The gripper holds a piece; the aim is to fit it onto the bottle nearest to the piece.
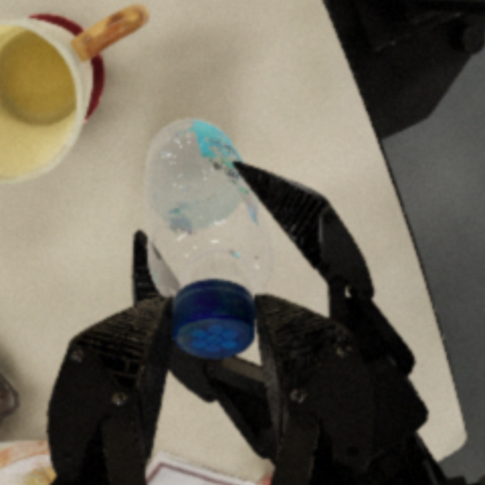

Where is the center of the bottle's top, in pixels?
[221, 299]
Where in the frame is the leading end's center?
[214, 303]
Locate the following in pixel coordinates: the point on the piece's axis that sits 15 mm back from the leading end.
[214, 335]
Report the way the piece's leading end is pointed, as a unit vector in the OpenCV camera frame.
[-0.04, -0.57, 0.82]
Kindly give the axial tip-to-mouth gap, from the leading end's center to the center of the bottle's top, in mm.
8 mm
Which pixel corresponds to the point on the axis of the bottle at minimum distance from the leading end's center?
[224, 309]
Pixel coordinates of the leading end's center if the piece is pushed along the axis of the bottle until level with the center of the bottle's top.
[211, 293]
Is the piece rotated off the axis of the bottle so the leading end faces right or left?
right
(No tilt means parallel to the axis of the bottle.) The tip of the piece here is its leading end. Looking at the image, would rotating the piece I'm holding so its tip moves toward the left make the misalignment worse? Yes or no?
No
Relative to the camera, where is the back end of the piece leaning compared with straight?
Away from the camera
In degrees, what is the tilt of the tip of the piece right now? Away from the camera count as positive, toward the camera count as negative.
-19.1°
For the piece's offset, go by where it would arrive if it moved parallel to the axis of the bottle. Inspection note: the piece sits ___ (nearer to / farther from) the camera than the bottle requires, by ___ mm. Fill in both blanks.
Nearer to, 4 mm
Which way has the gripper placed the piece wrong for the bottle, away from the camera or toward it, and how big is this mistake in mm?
Toward the camera, 4 mm.
